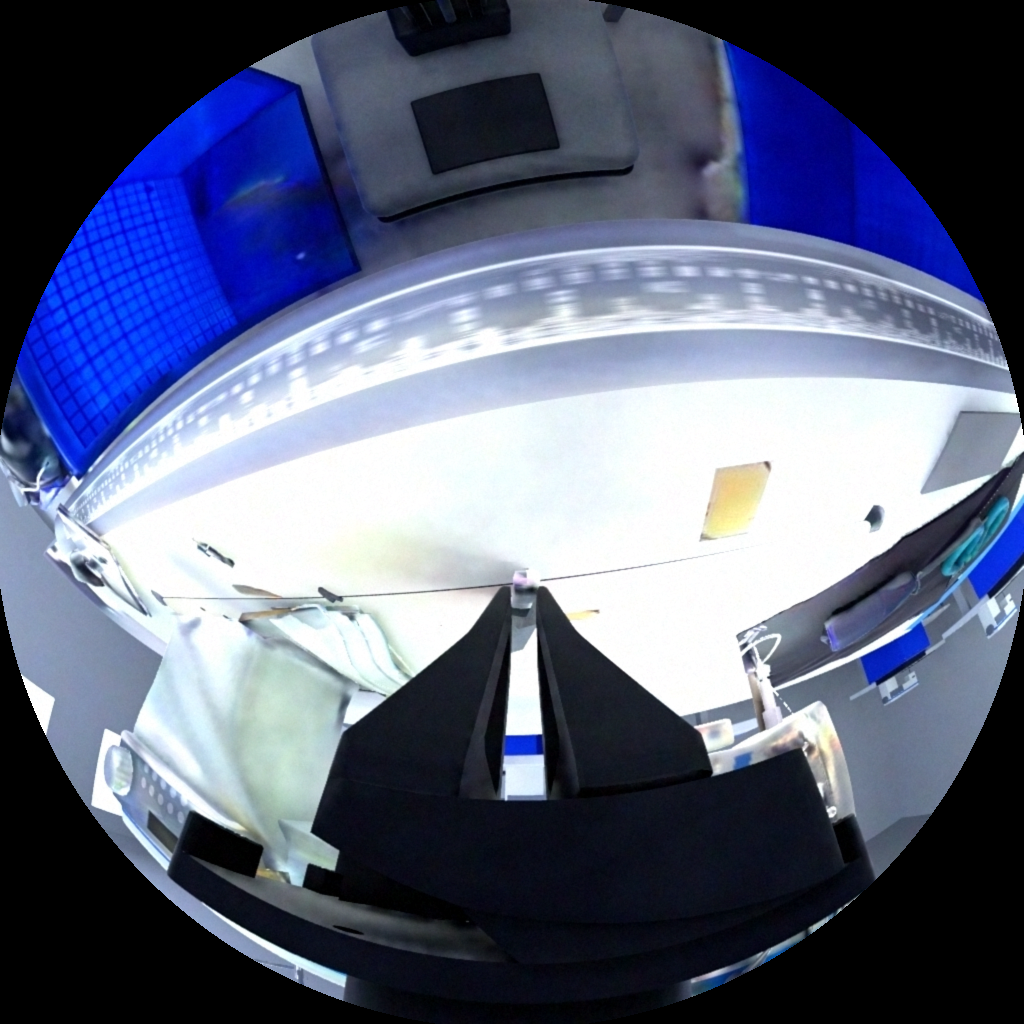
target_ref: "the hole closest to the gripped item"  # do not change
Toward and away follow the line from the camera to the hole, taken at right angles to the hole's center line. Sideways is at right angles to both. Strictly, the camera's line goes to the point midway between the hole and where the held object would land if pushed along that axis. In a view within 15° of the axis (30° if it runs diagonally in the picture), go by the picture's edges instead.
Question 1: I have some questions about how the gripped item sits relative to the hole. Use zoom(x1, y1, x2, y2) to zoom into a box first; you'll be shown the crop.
zoom(500, 540, 600, 640)
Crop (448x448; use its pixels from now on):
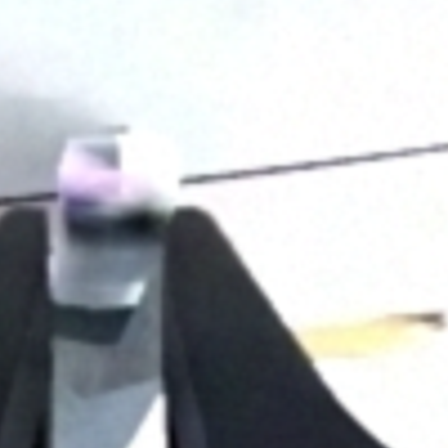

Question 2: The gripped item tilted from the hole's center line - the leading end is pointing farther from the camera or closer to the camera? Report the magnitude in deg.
15.8 degrees farther

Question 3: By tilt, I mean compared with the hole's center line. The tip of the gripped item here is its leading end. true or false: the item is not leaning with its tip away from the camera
false

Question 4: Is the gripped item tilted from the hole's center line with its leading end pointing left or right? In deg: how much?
2.9 degrees right

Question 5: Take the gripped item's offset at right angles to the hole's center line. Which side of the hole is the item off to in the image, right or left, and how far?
Left, 1.2 mm

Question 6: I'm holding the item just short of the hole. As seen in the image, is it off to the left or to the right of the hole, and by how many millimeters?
To the left, 1.2 mm

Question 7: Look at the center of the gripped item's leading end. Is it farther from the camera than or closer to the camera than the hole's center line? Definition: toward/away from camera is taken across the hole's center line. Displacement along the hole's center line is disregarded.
Farther
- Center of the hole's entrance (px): [95, 314]
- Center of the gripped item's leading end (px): [95, 279]
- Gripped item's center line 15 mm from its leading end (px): [107, 221]
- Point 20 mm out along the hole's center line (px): [156, 178]
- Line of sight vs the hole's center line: 30.3 degrees
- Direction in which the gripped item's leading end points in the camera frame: [-0.03, 0.50, 0.86]

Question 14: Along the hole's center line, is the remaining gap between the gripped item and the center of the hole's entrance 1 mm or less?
Yes
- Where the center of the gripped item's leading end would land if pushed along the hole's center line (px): [93, 283]
